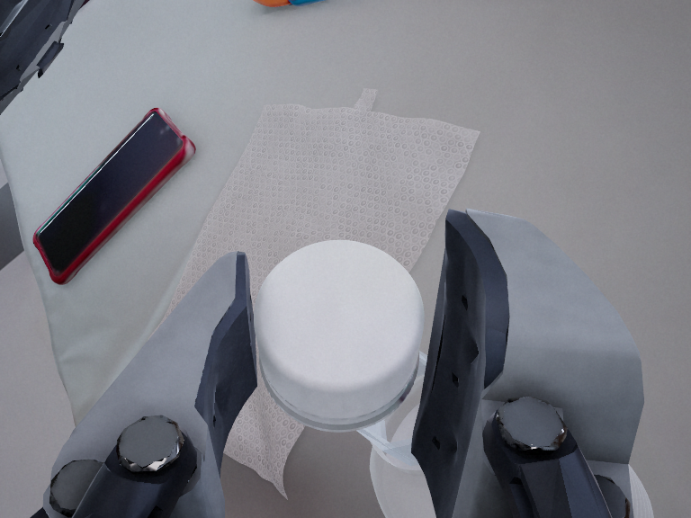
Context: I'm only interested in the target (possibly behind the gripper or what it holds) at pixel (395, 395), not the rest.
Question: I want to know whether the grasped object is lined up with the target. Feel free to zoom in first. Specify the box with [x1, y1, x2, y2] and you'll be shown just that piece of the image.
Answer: [220, 188, 550, 518]
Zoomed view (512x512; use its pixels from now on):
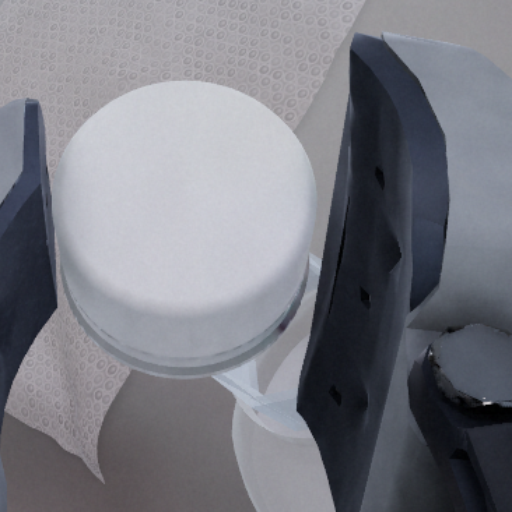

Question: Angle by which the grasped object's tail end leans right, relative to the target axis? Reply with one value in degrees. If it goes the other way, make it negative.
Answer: 26

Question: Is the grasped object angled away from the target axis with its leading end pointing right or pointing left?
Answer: left

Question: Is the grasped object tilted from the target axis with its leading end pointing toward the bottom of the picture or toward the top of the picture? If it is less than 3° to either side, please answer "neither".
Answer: neither

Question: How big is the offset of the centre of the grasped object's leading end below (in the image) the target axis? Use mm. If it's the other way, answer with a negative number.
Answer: 0
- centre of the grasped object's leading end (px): [184, 257]
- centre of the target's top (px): [272, 321]
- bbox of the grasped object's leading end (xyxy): [61, 149, 307, 378]
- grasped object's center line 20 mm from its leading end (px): [182, 189]
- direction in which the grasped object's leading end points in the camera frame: [0.00, 0.51, 0.86]
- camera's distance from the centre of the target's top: 16.8 cm

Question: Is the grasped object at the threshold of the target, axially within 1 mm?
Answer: no
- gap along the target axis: 30 mm
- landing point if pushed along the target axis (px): [273, 321]
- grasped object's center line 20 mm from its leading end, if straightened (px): [107, 201]
